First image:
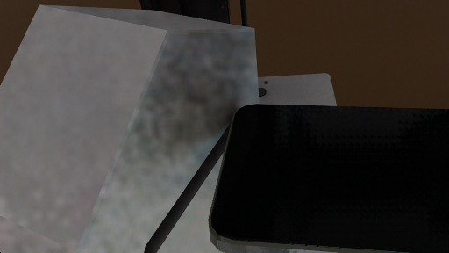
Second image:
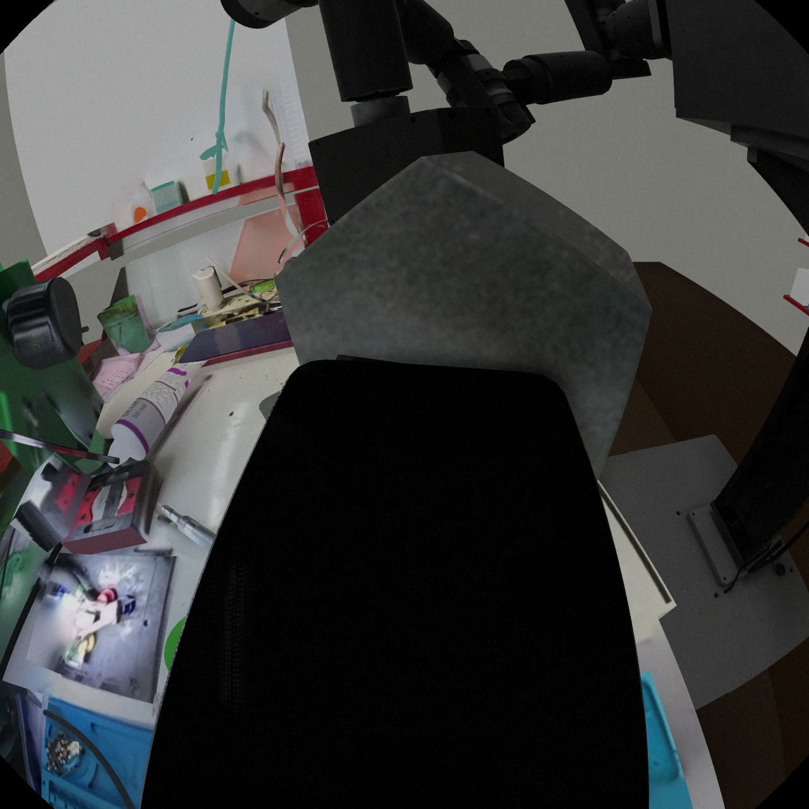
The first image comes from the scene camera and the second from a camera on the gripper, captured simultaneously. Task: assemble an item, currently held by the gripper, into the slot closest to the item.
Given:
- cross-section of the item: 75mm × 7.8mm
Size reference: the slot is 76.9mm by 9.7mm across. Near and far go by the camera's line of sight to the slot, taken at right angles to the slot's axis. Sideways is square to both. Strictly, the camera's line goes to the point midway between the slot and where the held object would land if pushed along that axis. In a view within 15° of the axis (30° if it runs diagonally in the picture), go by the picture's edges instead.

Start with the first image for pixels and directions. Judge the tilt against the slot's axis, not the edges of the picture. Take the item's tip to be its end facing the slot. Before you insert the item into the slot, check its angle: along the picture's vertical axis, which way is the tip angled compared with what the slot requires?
Down

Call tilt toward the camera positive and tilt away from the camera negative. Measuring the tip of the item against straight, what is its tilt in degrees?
+12°

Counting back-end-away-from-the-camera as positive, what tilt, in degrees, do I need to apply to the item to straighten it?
-12 degrees

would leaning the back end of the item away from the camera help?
no

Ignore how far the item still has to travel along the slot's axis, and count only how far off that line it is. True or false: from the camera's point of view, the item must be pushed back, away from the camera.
True

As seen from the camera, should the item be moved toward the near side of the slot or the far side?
far

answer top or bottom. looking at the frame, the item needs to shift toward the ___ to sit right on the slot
bottom

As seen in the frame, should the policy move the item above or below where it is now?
Below
